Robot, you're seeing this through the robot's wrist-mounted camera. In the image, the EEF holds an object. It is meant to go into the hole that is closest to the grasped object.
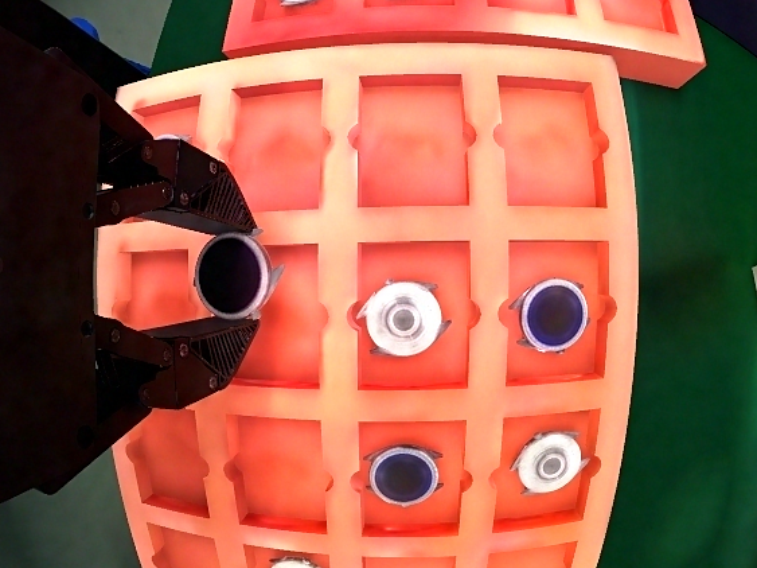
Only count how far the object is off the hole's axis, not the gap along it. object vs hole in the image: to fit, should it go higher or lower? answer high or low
low
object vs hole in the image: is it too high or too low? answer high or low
high
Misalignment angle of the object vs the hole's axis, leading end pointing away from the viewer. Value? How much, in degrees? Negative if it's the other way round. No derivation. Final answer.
-4.2
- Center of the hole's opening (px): [267, 317]
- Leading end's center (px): [238, 275]
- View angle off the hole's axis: 22.2°
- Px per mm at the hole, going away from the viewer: 1.6
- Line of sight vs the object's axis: 29.6°
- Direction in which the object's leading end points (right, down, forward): [0.16, 0.05, 0.99]
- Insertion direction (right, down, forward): [0.08, 0.03, 1.00]
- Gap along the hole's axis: 29.2 mm
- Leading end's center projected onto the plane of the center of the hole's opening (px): [260, 275]
